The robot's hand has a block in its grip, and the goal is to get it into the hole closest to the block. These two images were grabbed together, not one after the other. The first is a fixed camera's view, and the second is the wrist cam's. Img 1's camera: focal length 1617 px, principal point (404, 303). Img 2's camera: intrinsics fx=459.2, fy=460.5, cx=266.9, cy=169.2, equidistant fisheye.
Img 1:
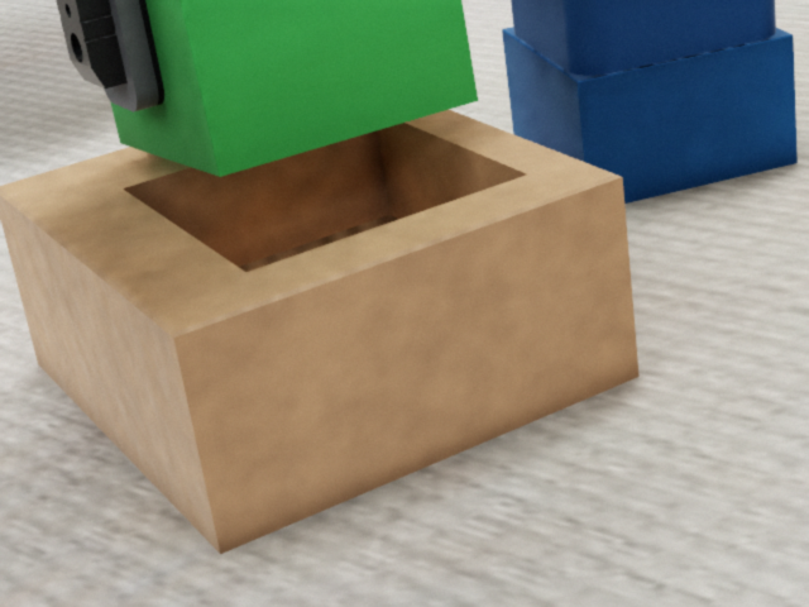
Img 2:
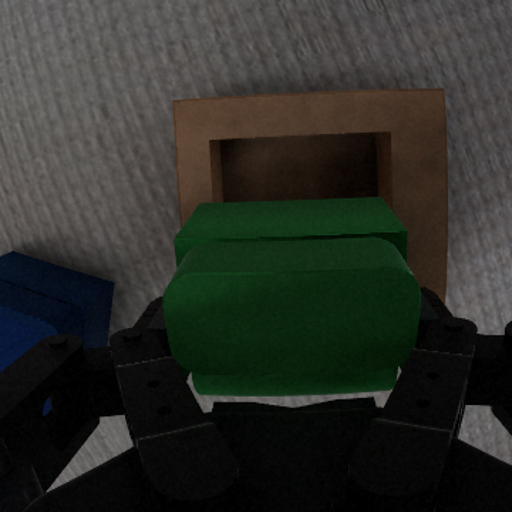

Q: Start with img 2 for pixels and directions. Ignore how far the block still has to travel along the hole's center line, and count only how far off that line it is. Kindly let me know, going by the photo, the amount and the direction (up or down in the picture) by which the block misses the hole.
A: Down, 19.8 mm

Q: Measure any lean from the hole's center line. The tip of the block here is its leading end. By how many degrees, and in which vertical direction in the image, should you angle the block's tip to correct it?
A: 7° down

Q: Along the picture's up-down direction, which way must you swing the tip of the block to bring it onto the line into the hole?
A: Downward

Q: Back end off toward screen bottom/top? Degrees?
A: Toward screen bottom, 7°

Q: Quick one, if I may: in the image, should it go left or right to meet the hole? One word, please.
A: right

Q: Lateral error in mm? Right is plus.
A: -4.2 mm

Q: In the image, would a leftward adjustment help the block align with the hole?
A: No
